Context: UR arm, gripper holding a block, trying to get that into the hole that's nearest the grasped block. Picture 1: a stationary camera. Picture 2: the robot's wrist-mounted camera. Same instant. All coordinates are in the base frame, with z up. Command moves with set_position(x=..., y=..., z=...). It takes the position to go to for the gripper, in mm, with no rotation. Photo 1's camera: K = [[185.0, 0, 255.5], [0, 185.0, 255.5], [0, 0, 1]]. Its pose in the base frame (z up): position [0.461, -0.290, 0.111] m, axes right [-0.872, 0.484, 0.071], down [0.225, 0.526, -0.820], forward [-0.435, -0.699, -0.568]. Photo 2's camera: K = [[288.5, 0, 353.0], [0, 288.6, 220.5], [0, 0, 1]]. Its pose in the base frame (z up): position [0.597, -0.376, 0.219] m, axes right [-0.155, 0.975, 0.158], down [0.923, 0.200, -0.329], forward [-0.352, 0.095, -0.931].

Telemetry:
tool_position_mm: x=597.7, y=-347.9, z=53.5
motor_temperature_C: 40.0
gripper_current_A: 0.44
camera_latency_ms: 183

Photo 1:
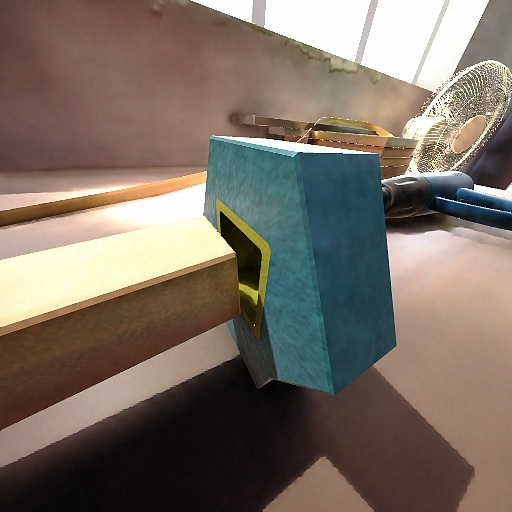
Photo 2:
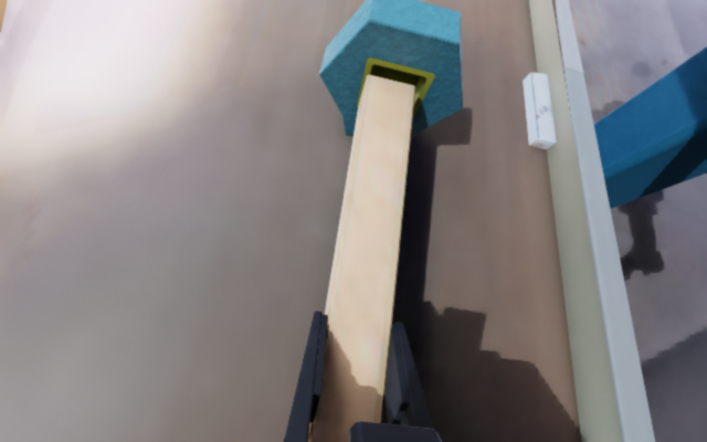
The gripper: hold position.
set_position(x=597.7, y=-347.9, z=53.5)
